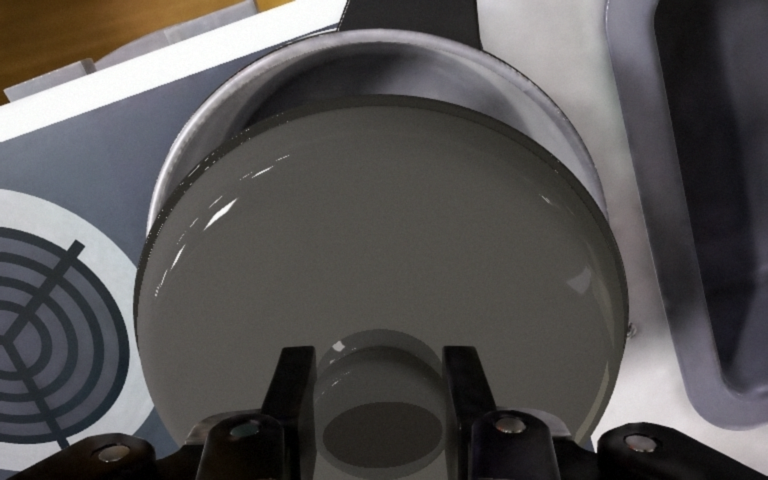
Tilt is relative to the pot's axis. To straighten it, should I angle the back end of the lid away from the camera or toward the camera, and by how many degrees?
Toward the camera, 4.6 degrees
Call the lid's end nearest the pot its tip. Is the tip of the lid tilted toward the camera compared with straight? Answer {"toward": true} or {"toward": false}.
{"toward": true}
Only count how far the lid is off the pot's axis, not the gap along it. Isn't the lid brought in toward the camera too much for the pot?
No
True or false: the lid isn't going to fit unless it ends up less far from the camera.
True
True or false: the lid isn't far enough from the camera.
False
